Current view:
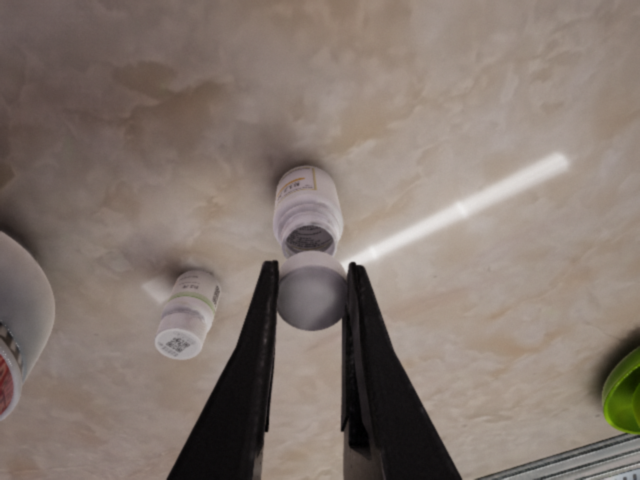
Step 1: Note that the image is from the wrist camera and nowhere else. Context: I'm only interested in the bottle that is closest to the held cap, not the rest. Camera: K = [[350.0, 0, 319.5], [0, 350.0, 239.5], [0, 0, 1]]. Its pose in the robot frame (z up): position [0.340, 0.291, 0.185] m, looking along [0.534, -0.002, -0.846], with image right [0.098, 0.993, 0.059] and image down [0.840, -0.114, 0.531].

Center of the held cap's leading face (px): (311,283)
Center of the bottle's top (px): (309,247)
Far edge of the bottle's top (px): (311,269)
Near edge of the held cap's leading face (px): (309,250)
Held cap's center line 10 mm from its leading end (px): (312,296)
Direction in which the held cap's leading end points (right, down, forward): [-0.05, -0.37, 0.93]
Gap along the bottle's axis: 18.2 mm
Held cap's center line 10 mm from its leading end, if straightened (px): (312,299)
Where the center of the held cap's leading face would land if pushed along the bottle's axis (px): (310,257)
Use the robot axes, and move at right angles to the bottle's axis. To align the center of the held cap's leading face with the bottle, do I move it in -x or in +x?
-x
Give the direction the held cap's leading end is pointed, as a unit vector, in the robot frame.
[0.18, -0.01, -0.98]
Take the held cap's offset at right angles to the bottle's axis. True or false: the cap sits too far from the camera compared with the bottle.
True
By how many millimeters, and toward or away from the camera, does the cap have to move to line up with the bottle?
5.3 mm toward the camera.
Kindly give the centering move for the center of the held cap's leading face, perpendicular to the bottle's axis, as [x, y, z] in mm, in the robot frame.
[-5.3, 0.5, 0.0]
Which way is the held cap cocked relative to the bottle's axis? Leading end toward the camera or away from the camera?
Away
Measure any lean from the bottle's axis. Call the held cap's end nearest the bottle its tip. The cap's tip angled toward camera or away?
away
